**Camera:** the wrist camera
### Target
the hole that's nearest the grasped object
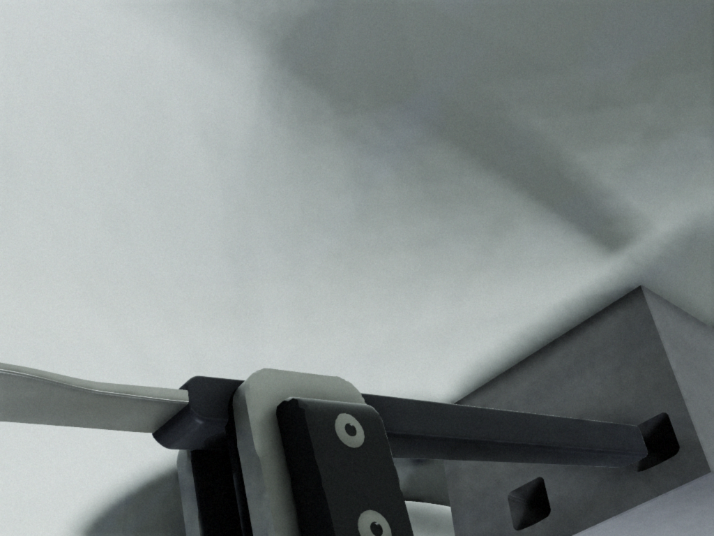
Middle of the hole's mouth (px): [651, 442]
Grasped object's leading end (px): [629, 447]
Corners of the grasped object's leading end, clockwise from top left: [608, 438], [639, 423], [651, 456], [620, 469]
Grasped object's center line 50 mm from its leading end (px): [477, 435]
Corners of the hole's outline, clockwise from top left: [622, 433], [666, 410], [681, 452], [635, 475]
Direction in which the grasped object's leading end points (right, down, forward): [0.78, 0.18, 0.60]
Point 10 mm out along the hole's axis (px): [625, 431]
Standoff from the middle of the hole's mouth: 6 mm
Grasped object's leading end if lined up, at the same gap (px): [635, 435]
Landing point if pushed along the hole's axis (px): [645, 454]
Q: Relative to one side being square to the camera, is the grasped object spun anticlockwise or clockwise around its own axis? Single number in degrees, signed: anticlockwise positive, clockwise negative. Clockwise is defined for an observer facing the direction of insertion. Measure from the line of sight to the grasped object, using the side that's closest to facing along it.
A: 24.6
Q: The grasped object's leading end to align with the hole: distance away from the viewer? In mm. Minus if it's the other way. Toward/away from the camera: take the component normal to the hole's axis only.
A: 0
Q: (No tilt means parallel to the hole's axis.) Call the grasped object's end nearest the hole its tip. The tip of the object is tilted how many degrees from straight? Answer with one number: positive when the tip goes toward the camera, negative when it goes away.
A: -5.7°
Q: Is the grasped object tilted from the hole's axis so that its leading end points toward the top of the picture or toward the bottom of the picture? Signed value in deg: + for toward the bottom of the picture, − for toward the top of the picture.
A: -10.8
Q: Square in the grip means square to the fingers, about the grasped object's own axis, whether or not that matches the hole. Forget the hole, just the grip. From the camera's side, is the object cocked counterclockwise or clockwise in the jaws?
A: clockwise
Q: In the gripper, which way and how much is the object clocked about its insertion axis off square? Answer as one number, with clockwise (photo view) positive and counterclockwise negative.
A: 5.1°
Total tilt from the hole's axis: 12.2°
